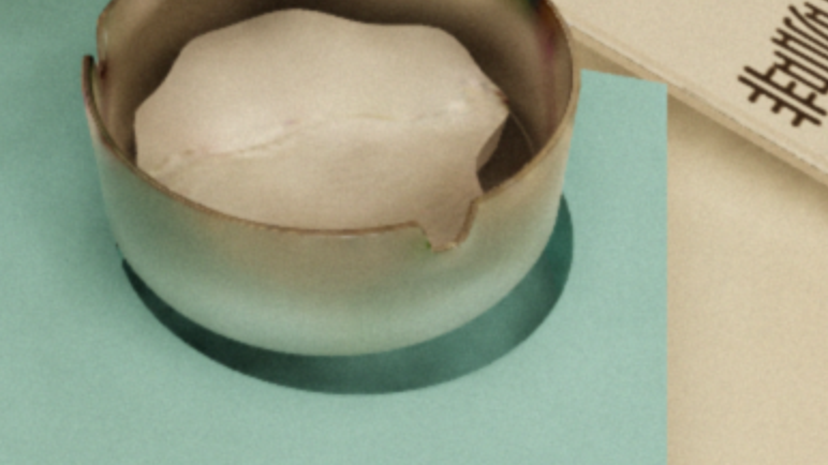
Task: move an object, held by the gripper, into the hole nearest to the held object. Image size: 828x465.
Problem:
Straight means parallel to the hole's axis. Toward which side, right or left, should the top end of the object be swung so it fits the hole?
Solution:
right
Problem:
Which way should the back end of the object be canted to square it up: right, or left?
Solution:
It should be canted right.
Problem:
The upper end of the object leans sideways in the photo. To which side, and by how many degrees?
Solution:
Left, 3.5°
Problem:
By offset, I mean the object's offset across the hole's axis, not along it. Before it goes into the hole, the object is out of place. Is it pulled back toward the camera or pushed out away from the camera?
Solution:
Pushed out
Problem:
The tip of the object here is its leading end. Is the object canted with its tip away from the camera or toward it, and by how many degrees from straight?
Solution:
Tip away from the camera, 2.9°
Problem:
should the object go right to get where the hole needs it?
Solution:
yes
